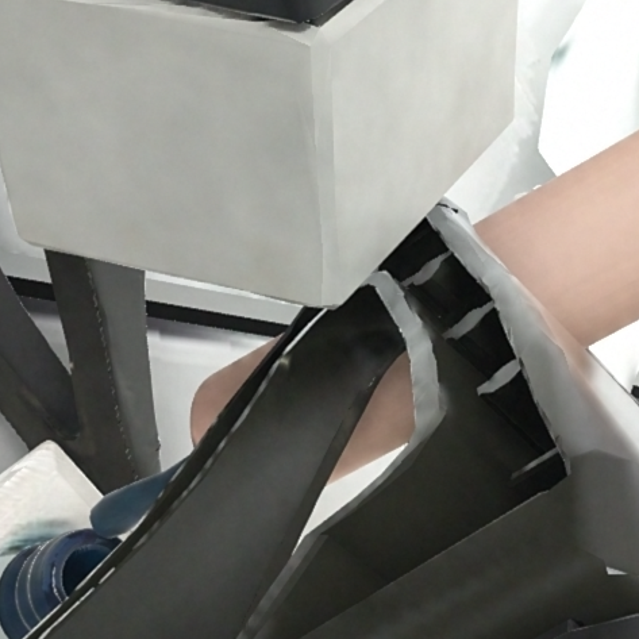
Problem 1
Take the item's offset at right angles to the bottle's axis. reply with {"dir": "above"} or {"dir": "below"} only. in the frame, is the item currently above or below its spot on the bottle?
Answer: {"dir": "above"}

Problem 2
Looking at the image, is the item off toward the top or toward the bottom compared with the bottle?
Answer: It's off toward the top of the image.

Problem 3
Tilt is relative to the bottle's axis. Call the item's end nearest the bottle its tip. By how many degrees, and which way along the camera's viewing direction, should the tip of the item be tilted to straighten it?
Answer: 13° away from the camera

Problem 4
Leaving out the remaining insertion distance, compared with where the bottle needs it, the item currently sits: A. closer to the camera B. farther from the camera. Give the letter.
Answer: B

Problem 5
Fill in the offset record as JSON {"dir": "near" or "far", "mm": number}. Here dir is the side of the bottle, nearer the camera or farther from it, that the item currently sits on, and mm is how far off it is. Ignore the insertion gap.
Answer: {"dir": "far", "mm": 2}

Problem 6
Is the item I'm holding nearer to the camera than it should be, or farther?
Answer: It's farther than it should be.
